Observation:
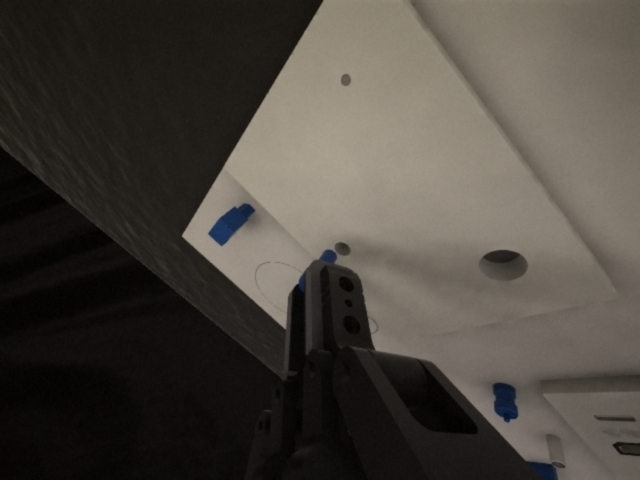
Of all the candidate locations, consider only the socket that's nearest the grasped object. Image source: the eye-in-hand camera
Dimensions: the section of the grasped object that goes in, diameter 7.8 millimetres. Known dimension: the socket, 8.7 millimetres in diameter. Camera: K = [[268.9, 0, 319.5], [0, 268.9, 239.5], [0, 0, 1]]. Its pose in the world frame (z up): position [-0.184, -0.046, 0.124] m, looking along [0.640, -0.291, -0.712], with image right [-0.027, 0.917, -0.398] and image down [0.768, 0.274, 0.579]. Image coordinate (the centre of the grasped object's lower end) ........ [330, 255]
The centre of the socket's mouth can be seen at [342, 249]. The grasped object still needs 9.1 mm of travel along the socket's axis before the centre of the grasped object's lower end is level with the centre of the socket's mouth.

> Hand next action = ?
Swing the grasped object's back end 11° away from the camera, pivoting on its leading end. Shift the grasped object 4 mm right. Then guide it straight in.
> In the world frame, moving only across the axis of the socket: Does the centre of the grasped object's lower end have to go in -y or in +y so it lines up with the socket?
+y
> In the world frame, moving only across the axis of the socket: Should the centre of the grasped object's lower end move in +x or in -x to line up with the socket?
+x
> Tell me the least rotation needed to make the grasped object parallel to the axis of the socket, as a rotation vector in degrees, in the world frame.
[4, 10, 0]
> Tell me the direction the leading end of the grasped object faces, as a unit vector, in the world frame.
[0.18, -0.06, -0.98]
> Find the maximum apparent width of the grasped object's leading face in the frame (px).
15 px
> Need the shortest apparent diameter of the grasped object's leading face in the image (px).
12 px
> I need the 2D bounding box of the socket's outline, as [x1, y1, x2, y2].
[334, 242, 350, 255]
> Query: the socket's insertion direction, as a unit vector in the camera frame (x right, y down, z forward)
[0.40, -0.58, 0.71]
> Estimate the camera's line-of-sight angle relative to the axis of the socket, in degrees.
44°
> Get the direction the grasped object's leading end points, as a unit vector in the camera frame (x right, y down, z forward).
[0.33, -0.45, 0.83]
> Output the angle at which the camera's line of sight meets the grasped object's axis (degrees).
36°
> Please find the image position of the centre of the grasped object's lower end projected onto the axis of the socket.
[336, 260]
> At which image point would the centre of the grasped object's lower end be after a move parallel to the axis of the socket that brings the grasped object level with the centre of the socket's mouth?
[336, 245]
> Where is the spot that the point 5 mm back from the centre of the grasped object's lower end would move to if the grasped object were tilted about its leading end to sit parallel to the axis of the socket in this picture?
[326, 261]
